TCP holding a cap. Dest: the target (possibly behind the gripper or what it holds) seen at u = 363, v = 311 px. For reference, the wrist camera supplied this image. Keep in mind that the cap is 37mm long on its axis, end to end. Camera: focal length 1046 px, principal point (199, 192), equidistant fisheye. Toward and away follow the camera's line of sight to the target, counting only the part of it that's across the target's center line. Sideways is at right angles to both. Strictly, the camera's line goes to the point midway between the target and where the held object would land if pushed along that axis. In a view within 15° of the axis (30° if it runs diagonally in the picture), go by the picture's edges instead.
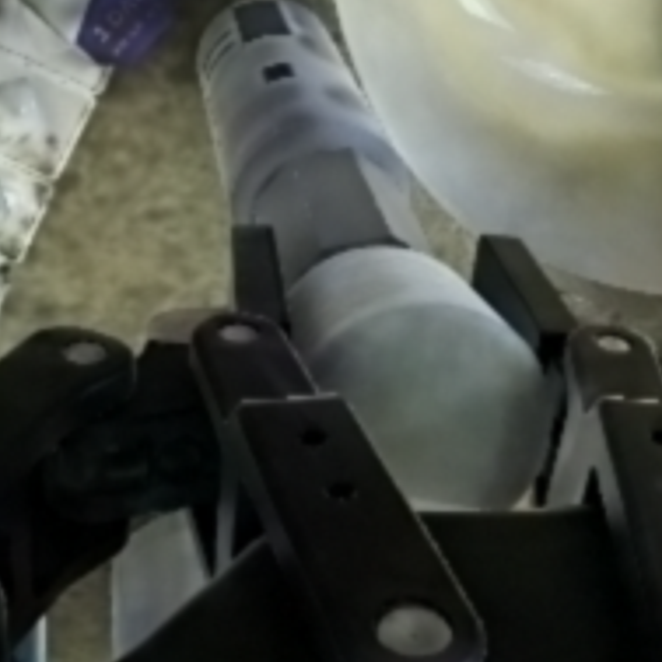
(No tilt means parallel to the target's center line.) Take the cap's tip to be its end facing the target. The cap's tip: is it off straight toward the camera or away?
Away, by 21°.
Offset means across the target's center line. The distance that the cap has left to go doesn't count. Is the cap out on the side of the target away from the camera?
No
